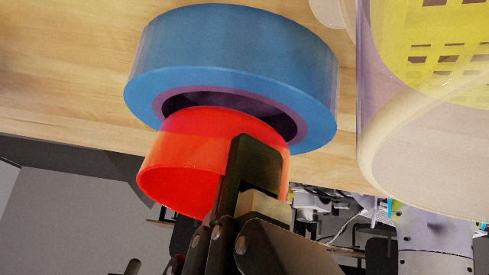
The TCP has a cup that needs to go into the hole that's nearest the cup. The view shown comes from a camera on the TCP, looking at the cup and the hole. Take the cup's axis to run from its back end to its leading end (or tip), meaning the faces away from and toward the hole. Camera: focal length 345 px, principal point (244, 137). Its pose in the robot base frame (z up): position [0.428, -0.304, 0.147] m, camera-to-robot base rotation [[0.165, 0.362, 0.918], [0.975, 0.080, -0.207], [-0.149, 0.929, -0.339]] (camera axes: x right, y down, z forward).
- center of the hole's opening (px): (229, 124)
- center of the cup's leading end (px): (227, 140)
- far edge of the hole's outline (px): (225, 144)
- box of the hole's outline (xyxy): [161, 91, 297, 147]
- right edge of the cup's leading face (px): (285, 154)
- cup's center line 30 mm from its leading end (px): (213, 192)
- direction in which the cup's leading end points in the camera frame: [0.20, -0.84, 0.50]
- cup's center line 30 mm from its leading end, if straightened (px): (217, 196)
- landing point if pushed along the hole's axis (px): (229, 126)
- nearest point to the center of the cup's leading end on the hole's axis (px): (226, 138)
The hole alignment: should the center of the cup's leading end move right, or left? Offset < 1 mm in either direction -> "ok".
ok
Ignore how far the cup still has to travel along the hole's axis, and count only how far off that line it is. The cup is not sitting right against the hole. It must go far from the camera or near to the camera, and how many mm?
Near to the camera, by 3 mm.
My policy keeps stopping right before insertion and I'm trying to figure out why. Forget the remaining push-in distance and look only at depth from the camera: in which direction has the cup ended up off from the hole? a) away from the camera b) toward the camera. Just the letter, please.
a
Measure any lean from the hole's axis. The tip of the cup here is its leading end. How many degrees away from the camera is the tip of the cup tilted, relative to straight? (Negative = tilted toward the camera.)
10.1°
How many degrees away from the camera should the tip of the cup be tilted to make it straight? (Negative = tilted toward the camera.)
-10.1°
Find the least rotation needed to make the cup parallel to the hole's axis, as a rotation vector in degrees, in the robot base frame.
[-2, 11, 0]
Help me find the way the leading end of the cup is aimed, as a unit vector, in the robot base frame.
[0.19, 0.03, -0.98]
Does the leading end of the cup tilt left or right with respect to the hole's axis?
right
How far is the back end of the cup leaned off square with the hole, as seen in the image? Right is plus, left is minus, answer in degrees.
-4.4°
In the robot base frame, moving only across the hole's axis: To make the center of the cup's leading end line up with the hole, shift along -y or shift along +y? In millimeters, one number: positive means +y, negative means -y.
1
